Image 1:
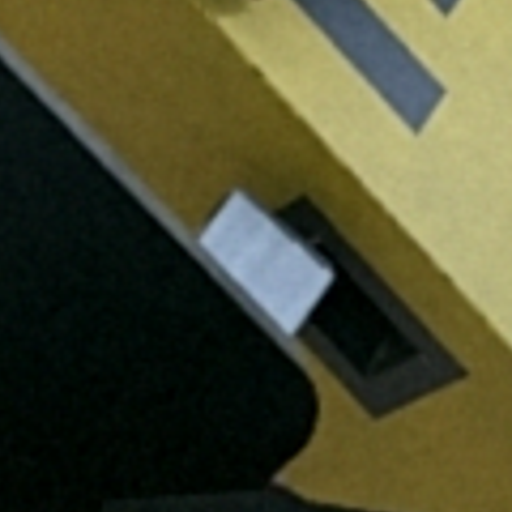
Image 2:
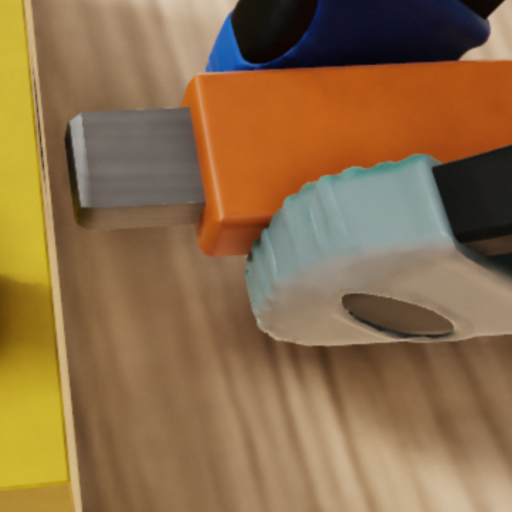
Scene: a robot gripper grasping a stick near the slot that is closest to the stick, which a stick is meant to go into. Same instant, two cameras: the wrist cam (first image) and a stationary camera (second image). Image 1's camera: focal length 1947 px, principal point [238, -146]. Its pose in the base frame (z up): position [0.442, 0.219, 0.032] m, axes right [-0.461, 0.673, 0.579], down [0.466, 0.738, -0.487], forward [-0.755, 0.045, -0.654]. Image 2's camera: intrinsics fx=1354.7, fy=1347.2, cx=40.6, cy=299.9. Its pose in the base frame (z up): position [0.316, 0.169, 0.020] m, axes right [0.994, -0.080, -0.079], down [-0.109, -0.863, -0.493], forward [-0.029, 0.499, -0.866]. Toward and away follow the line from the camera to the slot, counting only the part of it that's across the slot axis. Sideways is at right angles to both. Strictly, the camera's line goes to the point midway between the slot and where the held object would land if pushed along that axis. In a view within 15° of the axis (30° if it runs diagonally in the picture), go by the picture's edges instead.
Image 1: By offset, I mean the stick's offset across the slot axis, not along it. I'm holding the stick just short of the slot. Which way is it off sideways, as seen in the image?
Left.

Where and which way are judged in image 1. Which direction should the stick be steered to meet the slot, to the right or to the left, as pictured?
It should be steered to the right.

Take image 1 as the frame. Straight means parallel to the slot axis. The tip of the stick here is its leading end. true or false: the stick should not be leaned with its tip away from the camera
false

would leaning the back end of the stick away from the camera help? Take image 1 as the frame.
no

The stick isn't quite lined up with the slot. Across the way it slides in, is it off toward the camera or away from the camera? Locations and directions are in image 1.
toward

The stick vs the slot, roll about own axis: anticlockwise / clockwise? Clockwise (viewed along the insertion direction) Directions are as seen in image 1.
Anticlockwise

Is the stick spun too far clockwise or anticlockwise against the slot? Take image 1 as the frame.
anticlockwise

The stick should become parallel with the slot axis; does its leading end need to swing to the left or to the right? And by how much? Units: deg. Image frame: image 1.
Left, 0.5°

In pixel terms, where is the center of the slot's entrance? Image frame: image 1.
[340, 310]

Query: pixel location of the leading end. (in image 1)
[279, 232]

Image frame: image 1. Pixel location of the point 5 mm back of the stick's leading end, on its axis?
[252, 269]

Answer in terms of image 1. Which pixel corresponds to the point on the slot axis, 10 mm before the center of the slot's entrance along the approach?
[295, 377]

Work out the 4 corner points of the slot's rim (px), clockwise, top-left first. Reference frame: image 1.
[267, 269], [314, 241], [415, 351], [365, 376]

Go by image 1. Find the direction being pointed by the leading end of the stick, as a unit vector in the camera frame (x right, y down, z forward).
[0.52, -0.56, 0.65]

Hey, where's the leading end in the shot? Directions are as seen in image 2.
[71, 172]

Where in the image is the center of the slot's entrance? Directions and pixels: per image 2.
[38, 123]

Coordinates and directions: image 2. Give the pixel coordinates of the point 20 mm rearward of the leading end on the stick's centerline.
[244, 162]

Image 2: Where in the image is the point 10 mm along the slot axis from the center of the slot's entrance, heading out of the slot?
[122, 113]

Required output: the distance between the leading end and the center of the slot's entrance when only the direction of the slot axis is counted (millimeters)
3.2 mm

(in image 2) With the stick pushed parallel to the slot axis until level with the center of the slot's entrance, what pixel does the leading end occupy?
[43, 175]

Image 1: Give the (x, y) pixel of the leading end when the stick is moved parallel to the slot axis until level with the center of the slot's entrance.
[294, 212]
